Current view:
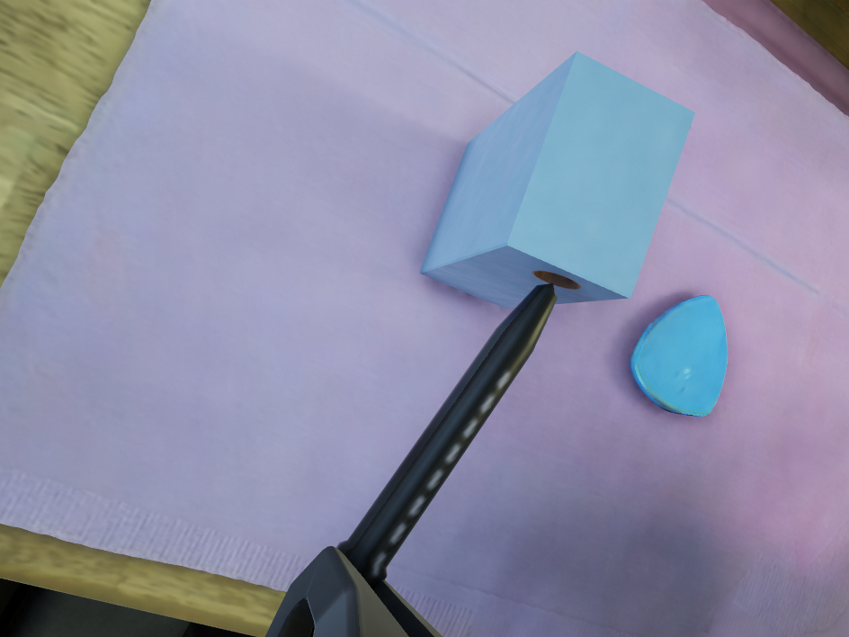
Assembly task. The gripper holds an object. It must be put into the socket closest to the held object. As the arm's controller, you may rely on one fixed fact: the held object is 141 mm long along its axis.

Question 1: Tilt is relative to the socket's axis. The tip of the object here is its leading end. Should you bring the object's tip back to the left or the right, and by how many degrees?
The left, 14°
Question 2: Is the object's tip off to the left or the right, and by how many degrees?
The right, 14°
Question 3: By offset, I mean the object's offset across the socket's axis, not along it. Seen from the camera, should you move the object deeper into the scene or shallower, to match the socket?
Deeper
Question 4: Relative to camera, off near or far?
Near
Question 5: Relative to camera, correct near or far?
Far
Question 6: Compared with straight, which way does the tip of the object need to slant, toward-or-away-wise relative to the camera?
Toward the camera
